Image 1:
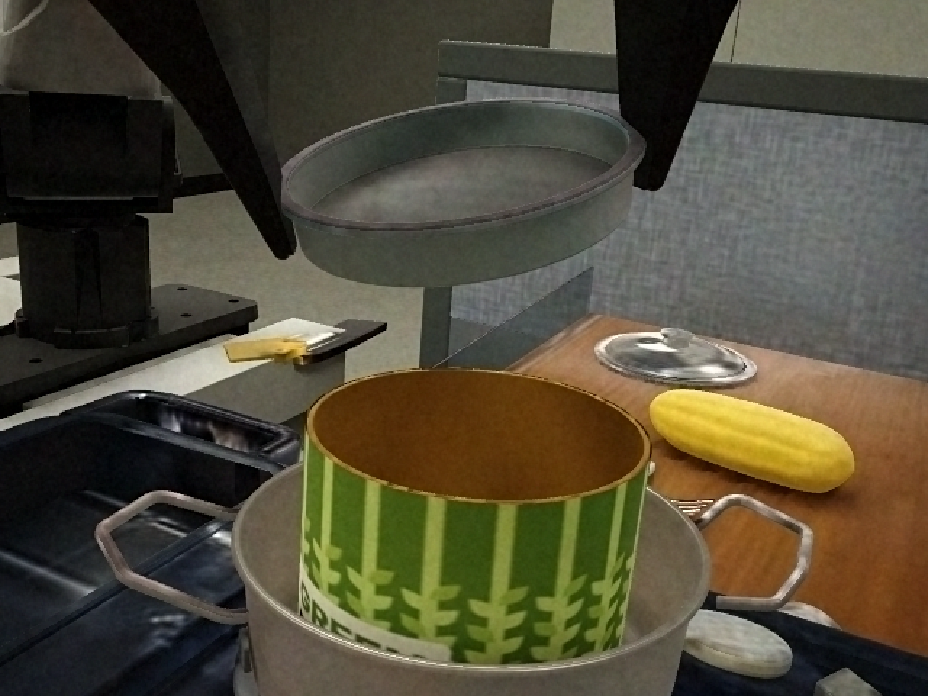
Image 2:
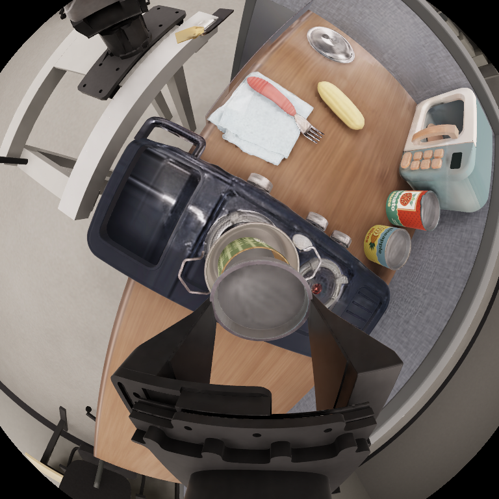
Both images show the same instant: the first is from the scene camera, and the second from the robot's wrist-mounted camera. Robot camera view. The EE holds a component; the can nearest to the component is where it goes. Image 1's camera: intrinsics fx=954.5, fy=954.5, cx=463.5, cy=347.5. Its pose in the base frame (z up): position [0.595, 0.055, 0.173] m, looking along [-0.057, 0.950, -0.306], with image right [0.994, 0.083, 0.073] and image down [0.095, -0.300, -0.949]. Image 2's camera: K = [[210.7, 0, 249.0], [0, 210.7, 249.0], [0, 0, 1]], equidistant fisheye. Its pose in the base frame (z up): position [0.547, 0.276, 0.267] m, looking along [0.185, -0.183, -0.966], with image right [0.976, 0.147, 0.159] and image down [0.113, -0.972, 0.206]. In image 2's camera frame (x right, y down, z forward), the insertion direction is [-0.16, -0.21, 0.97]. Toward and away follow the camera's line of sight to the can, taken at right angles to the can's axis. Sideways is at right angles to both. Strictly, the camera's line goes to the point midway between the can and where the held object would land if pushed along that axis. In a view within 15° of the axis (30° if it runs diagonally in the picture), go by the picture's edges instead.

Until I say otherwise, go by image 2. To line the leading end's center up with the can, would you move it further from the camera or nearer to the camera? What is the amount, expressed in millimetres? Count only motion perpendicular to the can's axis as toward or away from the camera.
Further, 7.3 mm
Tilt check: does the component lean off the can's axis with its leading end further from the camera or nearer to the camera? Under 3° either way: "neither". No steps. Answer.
Nearer
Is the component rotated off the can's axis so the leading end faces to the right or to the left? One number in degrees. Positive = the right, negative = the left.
16
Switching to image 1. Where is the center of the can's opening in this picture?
[478, 424]
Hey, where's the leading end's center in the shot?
[464, 212]
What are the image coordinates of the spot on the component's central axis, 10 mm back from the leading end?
[456, 158]
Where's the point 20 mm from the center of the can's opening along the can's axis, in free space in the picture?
[487, 320]
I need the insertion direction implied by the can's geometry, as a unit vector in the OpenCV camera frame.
[-0.07, 0.95, 0.31]
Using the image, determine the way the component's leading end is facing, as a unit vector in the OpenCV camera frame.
[0.13, 0.86, 0.50]
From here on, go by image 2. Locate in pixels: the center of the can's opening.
[257, 283]
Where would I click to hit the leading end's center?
[261, 296]
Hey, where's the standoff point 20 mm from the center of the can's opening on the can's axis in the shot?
[262, 293]
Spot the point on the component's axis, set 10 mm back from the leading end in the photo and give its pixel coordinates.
[260, 306]
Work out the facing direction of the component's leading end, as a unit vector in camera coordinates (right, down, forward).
[0.06, -0.39, 0.92]
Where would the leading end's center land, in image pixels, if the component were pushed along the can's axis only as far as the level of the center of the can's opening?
[251, 277]
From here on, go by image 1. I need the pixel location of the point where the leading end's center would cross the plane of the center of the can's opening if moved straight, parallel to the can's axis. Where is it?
[449, 411]
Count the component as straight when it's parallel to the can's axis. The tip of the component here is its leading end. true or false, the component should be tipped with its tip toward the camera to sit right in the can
true
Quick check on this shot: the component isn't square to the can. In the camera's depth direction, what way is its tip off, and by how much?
Away from the camera, 13°
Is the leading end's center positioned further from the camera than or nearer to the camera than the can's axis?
Further
